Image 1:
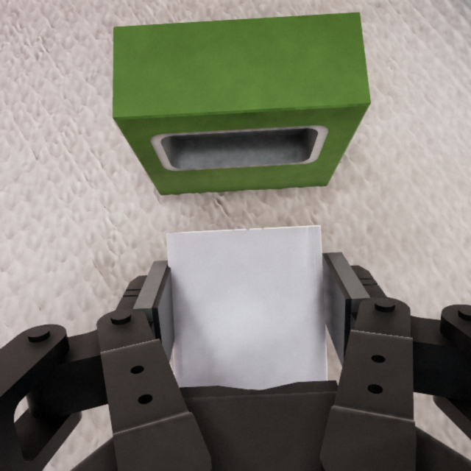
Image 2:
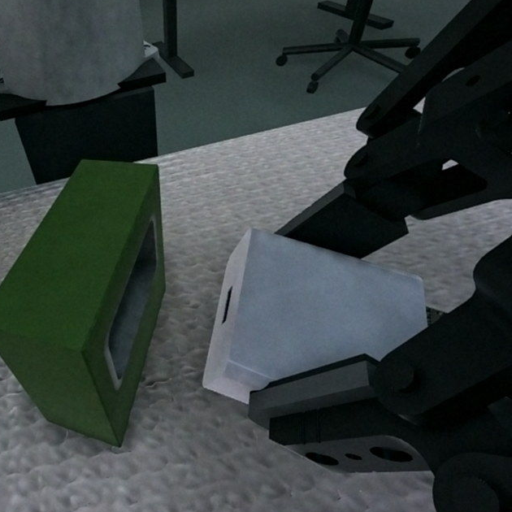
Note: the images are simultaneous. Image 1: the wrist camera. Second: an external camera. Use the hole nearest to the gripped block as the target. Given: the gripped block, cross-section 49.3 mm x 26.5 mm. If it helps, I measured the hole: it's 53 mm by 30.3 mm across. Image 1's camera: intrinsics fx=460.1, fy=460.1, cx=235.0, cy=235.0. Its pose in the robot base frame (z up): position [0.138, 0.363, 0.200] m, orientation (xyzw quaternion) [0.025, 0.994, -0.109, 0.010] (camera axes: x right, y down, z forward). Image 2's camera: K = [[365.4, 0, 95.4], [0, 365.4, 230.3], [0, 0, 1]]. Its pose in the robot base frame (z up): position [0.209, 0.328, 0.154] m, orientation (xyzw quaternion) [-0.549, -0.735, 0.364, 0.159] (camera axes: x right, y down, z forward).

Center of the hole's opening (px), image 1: (239, 150)
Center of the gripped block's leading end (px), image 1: (245, 229)
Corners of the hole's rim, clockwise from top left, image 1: (158, 136), (320, 127), (308, 162), (172, 169)
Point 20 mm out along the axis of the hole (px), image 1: (242, 204)
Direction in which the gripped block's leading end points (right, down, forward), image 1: [-0.05, -1.00, -0.03]
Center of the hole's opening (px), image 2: (136, 295)
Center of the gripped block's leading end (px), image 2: (227, 304)
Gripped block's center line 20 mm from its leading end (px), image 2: (291, 326)
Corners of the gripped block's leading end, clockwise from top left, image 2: (253, 221), (225, 373), (200, 389), (227, 259)
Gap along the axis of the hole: 30 mm
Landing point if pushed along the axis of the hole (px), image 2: (136, 287)
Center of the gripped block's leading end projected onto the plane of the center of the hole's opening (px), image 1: (241, 145)
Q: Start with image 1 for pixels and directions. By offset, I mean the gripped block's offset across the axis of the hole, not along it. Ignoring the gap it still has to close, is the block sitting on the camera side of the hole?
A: Yes
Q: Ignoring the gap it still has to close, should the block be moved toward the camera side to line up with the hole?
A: No
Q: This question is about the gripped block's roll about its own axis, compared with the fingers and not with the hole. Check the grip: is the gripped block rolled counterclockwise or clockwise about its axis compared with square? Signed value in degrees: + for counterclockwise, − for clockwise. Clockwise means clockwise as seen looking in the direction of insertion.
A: 10
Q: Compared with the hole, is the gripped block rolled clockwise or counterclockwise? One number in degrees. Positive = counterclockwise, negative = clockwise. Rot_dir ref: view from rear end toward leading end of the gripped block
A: 10
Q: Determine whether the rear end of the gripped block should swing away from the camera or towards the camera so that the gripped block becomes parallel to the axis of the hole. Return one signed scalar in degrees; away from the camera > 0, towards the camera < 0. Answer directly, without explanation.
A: -14
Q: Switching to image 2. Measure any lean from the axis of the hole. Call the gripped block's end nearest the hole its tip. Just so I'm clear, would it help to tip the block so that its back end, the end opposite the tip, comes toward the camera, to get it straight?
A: Yes
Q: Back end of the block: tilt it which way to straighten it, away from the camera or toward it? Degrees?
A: Toward the camera, 12°
